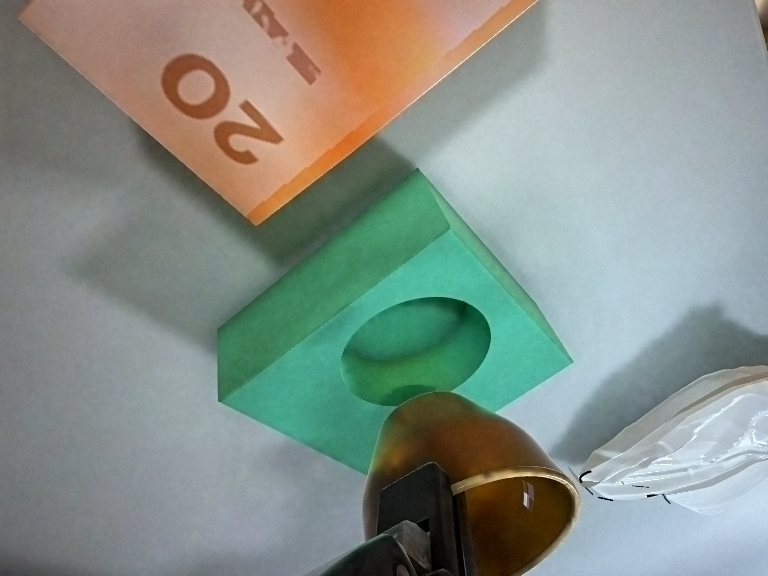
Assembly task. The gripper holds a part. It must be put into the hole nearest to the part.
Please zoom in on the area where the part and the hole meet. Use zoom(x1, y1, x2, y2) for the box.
zoom(150, 126, 600, 576)
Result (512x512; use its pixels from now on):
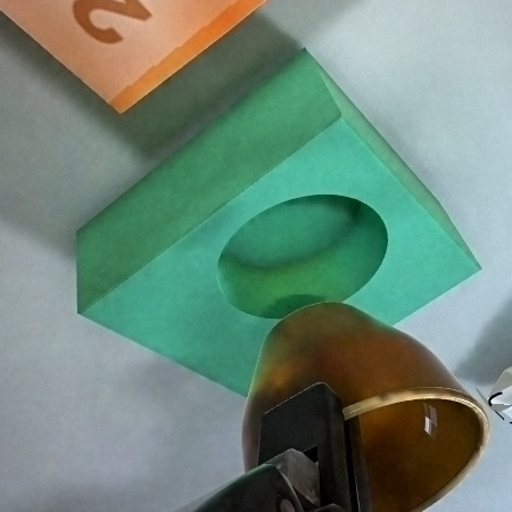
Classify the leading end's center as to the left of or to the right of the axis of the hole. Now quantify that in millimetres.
Left, 6.5 mm
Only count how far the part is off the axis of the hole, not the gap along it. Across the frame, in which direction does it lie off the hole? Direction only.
left
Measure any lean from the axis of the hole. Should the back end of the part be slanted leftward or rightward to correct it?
It should be slanted leftward.
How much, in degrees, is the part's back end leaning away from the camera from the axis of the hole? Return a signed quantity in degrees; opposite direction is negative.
-2
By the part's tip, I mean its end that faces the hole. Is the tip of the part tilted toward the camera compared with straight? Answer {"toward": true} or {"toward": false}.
{"toward": false}
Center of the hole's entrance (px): x=303, y=261
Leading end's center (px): x=311, y=338
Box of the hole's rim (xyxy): [217, 194, 387, 318]
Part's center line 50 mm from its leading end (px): x=373, y=474
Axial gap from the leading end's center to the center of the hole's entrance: 33.5 mm
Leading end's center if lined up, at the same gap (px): x=330, y=333
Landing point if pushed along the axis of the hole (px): x=287, y=266
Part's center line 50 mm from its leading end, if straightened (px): x=360, y=482
